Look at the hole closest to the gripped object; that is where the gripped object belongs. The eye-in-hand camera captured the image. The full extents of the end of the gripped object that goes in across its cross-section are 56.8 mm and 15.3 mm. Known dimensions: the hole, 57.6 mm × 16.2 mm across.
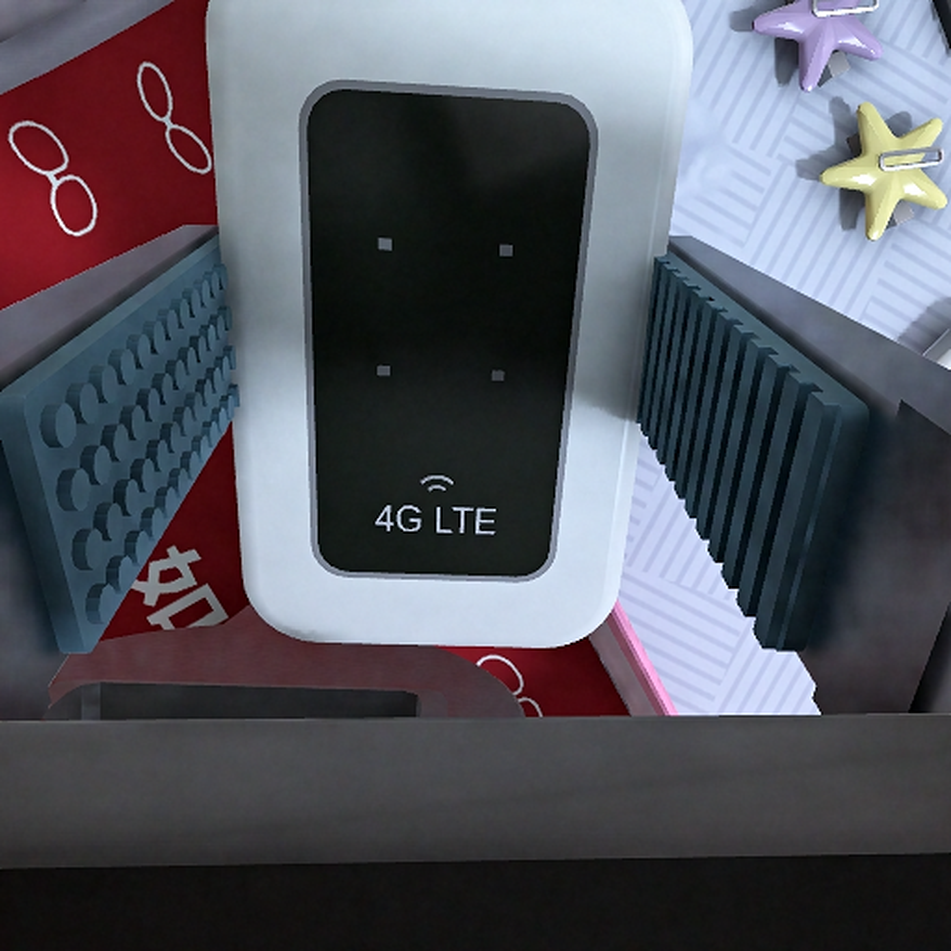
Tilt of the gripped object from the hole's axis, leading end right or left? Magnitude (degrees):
2 degrees right
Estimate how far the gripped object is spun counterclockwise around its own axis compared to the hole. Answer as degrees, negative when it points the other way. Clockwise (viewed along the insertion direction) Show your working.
Across its leading end, its midline runs from (290, 622) to (570, 629)
Matched to the hole, that would run from (289, 623) to (570, 629)
So it's rolled about 0°
=> 0
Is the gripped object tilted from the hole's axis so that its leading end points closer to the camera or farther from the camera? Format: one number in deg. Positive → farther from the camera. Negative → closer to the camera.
16
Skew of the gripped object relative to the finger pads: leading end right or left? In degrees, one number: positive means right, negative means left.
-2
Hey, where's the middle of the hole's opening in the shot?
(242, 705)
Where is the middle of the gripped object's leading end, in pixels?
(431, 626)
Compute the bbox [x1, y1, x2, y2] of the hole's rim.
[31, 681, 422, 731]
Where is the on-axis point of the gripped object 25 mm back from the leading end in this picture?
(436, 483)
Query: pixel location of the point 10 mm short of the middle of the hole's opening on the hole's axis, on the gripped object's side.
(243, 644)
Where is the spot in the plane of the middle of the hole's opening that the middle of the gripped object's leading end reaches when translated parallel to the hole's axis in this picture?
(427, 709)
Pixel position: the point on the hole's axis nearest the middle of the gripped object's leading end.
(243, 620)
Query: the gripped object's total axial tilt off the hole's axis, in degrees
16
